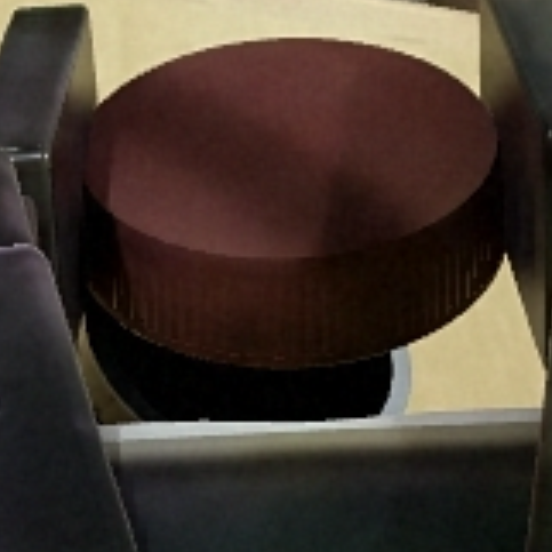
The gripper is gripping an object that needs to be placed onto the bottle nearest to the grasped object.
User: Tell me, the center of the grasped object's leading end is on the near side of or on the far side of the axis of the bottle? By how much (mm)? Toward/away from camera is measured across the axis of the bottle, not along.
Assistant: 0.2 mm to the near side

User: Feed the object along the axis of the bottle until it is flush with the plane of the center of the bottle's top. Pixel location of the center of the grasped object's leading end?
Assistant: (247, 328)

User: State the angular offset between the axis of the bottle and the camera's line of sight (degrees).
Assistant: 45

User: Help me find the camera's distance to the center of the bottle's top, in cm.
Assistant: 17.0 cm

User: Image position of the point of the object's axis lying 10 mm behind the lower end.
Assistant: (286, 140)

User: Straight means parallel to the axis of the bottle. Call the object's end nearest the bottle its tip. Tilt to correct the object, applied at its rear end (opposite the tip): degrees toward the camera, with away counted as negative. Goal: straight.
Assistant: 4°

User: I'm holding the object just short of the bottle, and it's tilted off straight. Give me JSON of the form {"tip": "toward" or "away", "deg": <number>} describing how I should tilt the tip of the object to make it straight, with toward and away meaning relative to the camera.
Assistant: {"tip": "away", "deg": 4}

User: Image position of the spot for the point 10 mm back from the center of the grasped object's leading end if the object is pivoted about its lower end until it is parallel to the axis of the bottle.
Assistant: (322, 155)

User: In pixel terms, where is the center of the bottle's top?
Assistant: (250, 328)

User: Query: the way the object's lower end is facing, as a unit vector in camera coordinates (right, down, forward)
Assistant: [0.05, 0.93, 0.37]

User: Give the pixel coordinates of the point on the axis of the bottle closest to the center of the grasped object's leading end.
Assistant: (293, 229)

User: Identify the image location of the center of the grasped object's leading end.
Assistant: (290, 229)

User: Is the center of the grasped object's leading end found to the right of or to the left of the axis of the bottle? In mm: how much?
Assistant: 0.3 mm left

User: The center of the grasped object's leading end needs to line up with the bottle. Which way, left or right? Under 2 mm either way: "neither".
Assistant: neither

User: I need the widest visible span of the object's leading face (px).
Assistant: 429

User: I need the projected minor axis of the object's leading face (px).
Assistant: 249
